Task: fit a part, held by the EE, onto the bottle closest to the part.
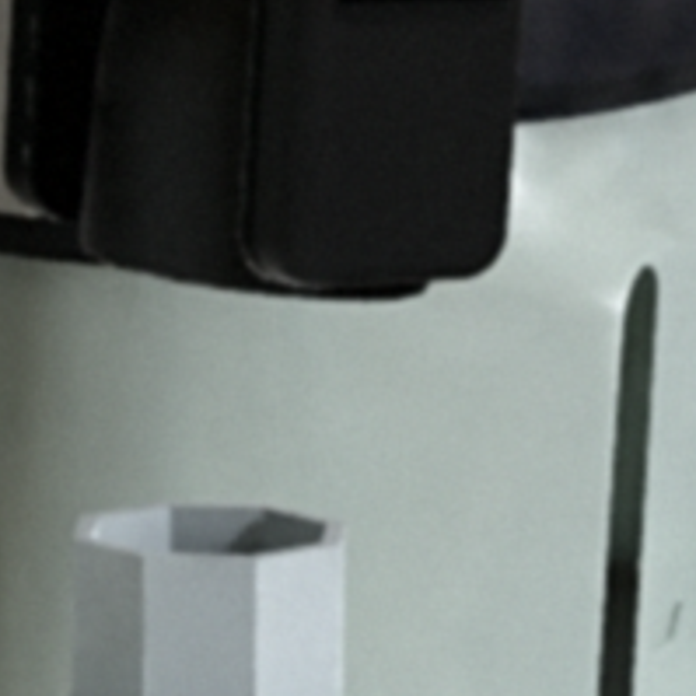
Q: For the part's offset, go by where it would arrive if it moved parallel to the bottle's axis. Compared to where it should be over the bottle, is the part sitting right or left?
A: right
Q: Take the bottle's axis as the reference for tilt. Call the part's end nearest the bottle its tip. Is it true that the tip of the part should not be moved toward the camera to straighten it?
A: Yes
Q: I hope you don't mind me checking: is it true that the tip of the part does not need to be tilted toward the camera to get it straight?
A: Yes
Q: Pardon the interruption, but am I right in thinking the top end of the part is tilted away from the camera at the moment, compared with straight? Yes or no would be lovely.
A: Yes
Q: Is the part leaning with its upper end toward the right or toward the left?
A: Its upper end is leaning toward the right.
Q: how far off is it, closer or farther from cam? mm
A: closer, 3.6 mm
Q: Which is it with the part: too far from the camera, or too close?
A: Too close to the camera, 3.6 mm.
